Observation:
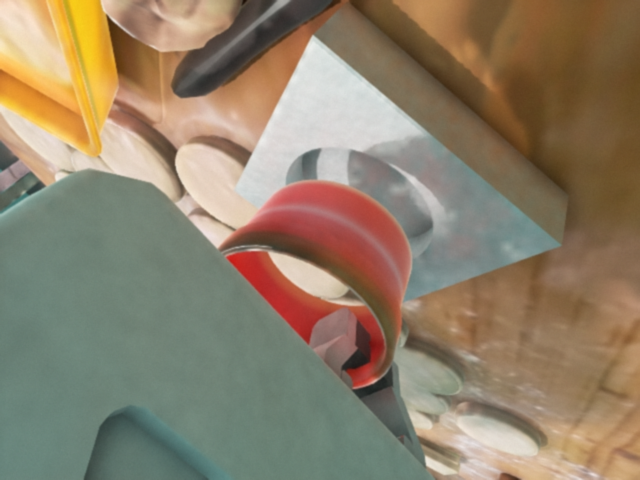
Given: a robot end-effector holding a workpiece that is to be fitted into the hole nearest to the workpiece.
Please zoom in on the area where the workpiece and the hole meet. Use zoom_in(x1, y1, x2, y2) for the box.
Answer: zoom_in(190, 50, 490, 350)
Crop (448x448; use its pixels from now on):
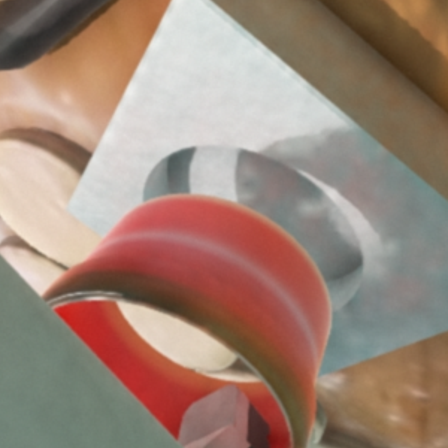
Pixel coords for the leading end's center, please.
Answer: [210, 299]
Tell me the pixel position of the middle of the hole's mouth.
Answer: [245, 243]
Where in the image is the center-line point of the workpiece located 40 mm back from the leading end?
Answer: [150, 410]
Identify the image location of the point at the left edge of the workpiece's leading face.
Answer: [106, 241]
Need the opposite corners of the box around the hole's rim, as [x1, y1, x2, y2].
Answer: [142, 145, 363, 319]
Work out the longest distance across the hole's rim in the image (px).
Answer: 238 px
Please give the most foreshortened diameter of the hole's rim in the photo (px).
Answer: 150 px
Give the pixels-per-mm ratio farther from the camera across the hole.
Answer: 2.1
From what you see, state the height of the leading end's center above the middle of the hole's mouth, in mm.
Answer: 23.5 mm
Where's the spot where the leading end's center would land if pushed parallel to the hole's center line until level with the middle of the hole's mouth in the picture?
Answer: [244, 240]
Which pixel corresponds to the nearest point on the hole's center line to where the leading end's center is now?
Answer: [212, 301]
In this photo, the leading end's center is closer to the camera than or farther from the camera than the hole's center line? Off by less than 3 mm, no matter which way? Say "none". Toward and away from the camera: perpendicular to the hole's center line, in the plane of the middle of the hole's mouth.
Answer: none
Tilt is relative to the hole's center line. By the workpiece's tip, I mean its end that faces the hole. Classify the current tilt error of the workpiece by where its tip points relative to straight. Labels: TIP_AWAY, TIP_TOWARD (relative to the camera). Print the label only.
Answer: TIP_AWAY
